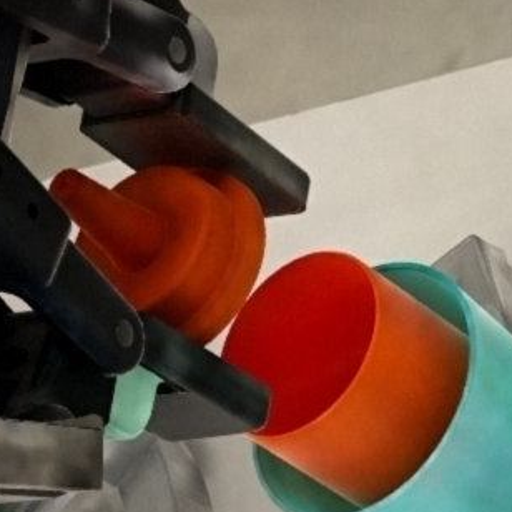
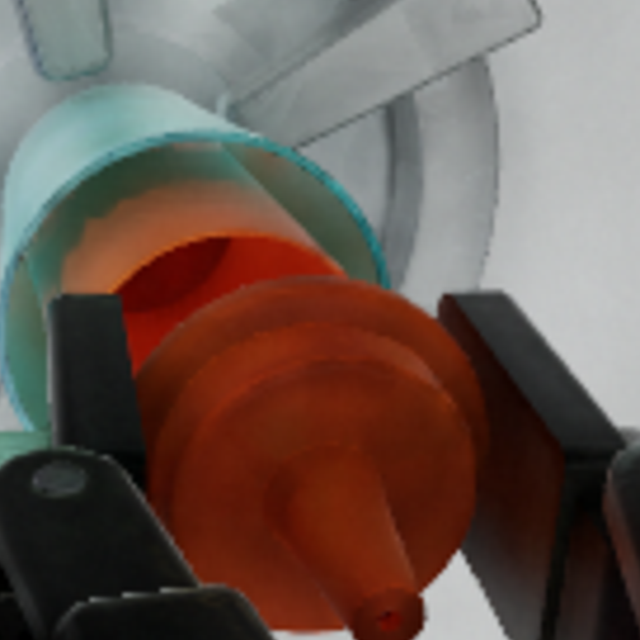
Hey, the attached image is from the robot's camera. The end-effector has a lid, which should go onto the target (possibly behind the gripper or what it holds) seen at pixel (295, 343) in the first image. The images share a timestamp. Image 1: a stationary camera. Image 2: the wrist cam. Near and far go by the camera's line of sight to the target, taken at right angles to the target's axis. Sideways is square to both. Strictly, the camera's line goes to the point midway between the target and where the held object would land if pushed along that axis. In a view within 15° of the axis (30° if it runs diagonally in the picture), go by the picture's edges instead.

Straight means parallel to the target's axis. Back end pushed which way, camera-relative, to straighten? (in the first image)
Away from the camera.

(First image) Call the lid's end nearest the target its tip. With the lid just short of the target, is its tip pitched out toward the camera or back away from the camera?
Back away from the camera

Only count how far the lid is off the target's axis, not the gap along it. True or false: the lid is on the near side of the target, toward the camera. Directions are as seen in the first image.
False

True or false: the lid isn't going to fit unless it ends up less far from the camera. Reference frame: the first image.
True

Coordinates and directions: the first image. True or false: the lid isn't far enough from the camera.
False

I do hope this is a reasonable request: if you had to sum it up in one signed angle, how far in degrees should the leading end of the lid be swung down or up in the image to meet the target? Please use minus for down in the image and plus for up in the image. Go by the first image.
+3.5°
